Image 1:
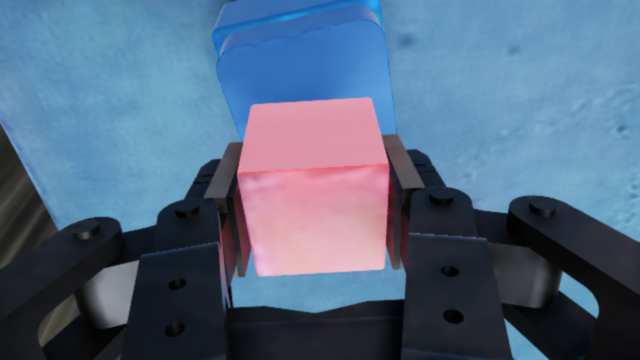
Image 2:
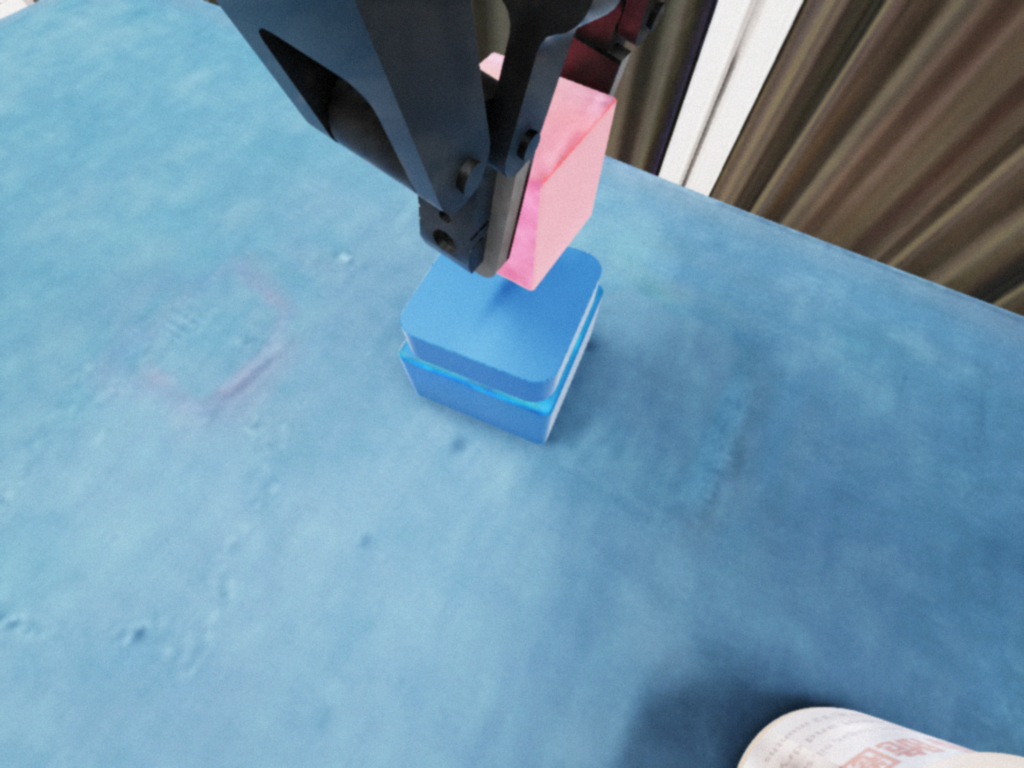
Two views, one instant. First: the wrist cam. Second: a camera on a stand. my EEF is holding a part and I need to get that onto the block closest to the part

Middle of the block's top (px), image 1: (313, 111)
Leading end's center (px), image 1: (314, 150)
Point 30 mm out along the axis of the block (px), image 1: (317, 155)
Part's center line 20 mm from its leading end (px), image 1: (315, 189)
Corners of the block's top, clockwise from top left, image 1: (208, 52), (383, 13), (401, 161), (258, 189)
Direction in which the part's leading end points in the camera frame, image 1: [-0.03, -0.59, 0.81]
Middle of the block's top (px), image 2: (503, 291)
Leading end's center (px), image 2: (512, 228)
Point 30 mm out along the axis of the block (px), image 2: (501, 230)
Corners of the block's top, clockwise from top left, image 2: (466, 211), (608, 258), (550, 390), (389, 327)
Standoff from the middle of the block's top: 32 mm
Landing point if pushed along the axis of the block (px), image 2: (512, 294)
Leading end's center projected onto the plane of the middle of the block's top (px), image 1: (310, 103)

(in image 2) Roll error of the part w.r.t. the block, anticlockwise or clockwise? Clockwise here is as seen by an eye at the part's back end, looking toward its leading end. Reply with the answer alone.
Clockwise

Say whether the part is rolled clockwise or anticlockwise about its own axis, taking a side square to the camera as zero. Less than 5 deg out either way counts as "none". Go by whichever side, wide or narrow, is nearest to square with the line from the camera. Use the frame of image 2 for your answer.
Clockwise
